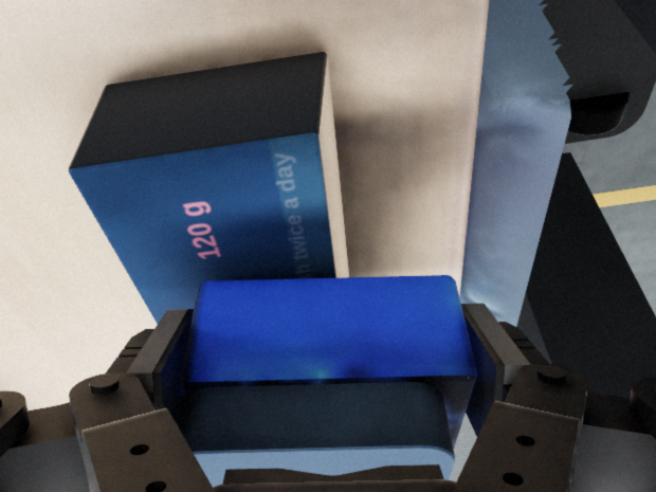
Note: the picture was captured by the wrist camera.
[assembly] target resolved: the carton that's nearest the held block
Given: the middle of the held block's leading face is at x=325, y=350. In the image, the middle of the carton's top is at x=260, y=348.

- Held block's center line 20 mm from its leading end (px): x=326, y=414
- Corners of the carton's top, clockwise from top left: x=62, y=166, x=320, y=131, x=358, y=438, x=231, y=454
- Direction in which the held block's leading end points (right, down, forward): [-0.02, -0.71, 0.70]
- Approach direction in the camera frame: [-0.09, -0.77, 0.63]

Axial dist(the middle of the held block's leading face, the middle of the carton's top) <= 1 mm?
No
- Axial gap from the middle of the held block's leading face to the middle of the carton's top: 10 mm
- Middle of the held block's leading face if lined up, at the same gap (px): x=261, y=378

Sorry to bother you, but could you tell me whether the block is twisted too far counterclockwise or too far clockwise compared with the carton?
Clockwise

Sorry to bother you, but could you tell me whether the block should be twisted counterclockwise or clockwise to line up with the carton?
Counterclockwise

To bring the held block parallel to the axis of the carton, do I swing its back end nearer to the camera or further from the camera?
Further

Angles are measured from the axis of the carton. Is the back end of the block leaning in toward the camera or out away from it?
toward

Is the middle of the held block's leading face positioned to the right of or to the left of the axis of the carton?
Right

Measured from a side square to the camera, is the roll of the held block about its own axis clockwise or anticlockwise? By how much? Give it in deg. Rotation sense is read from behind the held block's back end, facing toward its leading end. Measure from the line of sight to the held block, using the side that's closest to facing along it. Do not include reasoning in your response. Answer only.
0.2° clockwise

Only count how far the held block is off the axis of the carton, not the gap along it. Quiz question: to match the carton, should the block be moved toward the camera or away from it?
Away from it

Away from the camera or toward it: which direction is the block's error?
Toward the camera.

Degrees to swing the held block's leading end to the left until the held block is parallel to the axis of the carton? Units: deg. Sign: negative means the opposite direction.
4.0

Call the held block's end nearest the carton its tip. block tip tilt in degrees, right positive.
4.0
